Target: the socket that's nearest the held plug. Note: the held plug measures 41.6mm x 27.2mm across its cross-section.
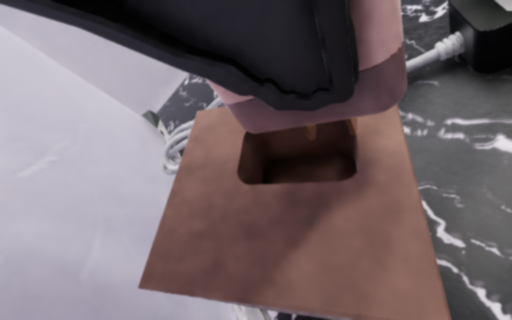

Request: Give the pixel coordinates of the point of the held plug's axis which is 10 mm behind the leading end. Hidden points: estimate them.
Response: (324, 109)

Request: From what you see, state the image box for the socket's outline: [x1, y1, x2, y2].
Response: [234, 110, 362, 185]

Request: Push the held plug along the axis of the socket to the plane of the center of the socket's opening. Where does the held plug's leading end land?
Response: (335, 146)

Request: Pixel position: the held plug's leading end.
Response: (333, 132)

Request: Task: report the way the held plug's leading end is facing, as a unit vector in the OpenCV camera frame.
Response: [0.49, 0.58, 0.66]

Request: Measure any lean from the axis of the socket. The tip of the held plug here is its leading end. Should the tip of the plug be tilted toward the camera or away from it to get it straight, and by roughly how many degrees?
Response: Away from the camera, 7°

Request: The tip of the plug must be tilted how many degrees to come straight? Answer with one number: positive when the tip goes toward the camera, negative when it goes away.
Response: -7°

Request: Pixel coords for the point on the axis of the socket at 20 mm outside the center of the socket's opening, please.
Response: (280, 110)

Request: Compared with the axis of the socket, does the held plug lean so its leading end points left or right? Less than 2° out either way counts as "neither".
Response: right

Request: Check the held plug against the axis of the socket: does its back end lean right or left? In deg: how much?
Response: 9° left

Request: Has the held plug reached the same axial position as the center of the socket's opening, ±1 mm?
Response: no

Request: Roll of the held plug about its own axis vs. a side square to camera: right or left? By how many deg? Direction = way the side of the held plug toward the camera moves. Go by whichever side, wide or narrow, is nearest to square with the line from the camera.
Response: 22° left

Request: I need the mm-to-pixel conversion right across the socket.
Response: 2.8

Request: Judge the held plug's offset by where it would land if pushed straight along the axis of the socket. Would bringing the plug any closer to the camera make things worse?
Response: Yes

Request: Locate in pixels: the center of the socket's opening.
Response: (294, 148)

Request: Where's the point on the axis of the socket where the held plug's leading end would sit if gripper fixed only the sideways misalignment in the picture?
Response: (289, 135)

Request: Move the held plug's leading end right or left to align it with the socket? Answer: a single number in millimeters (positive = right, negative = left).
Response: -13.8

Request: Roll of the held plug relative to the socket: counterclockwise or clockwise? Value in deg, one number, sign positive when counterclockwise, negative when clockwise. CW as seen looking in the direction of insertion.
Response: -7

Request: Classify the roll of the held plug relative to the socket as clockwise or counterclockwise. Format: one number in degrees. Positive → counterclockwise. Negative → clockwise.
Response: -7

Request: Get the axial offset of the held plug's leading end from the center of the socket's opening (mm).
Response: 7.5

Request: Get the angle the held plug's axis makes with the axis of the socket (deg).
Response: 12
